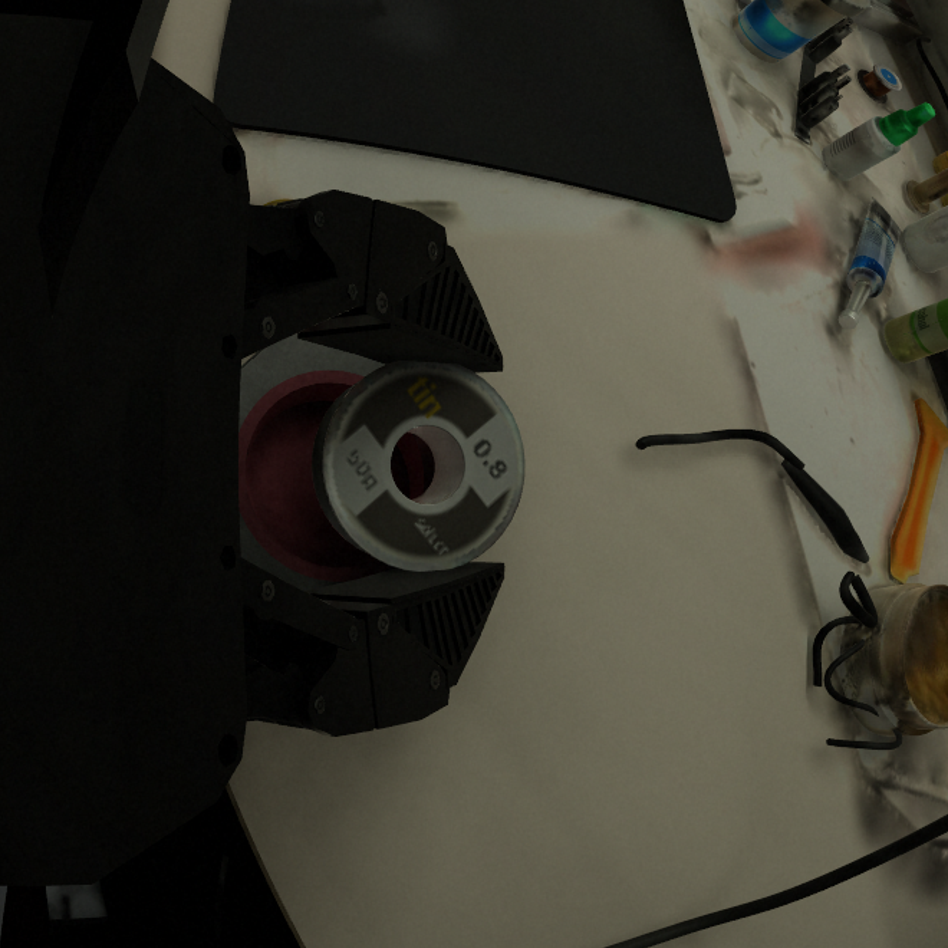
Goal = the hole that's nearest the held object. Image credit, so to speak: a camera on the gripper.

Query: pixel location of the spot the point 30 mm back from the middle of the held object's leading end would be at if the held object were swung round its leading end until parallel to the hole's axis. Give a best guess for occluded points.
x=429, y=439

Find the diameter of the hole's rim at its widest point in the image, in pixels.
187 px

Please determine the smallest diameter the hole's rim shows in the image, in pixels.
175 px

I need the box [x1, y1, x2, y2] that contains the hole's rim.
[245, 382, 423, 567]

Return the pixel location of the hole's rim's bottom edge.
x=324, y=568

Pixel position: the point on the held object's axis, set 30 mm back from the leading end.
x=428, y=467

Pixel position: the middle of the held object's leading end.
x=402, y=466

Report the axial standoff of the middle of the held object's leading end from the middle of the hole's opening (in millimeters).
10.4 mm

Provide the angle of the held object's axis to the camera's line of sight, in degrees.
14°

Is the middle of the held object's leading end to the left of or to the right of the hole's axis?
right

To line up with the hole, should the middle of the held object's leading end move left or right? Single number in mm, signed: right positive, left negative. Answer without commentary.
-18.8

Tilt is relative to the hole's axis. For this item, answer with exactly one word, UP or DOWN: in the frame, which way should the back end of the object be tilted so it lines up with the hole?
UP

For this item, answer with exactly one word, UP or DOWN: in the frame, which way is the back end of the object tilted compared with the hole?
DOWN

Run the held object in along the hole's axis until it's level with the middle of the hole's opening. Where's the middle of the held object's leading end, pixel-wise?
x=394, y=473
